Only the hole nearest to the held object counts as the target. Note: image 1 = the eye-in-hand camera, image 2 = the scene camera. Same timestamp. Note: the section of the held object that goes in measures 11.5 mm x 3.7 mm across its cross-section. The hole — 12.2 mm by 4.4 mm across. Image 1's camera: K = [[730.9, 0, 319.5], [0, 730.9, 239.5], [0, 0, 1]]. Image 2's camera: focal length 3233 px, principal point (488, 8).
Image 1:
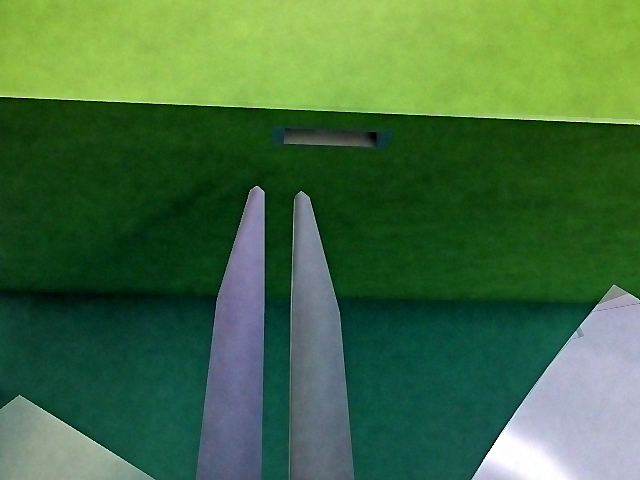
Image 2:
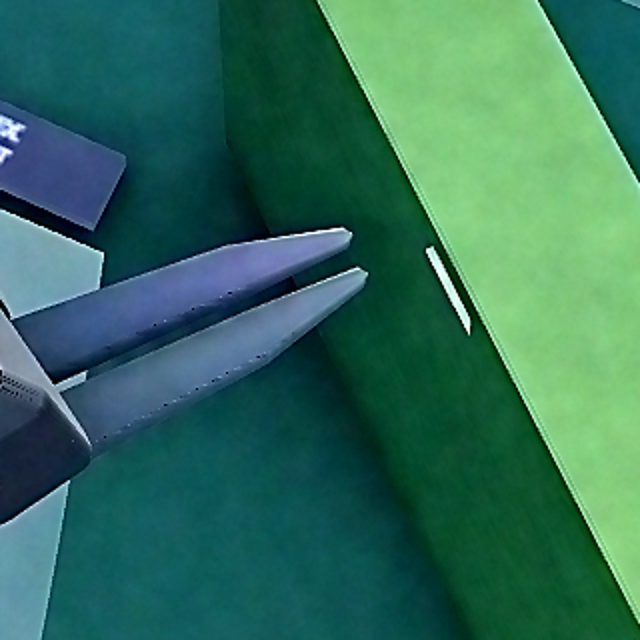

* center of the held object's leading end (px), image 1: (278, 187)
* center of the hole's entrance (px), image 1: (332, 138)
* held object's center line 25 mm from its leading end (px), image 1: (275, 399)
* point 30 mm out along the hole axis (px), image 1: (334, 374)
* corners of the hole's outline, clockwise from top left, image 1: (285, 128), (382, 132), (376, 147), (283, 143)
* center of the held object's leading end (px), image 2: (361, 252)
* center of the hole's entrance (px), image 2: (447, 284)
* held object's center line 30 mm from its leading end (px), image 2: (124, 357)
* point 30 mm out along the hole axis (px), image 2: (211, 381)
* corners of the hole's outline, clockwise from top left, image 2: (426, 233), (470, 319), (469, 335), (425, 249)
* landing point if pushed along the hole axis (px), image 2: (423, 227)
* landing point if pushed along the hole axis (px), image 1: (279, 127)
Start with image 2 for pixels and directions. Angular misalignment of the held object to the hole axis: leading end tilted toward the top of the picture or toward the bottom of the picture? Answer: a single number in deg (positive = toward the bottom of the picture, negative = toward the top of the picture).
-1.6
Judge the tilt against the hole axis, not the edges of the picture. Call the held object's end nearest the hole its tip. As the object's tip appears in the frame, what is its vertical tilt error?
Tip tilted up
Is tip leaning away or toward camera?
toward
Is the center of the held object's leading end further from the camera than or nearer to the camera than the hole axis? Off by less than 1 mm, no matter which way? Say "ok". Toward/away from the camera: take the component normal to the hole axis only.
ok
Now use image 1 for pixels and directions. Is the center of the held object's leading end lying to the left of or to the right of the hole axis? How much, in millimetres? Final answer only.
left, 6.6 mm
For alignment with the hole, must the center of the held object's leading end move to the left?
no
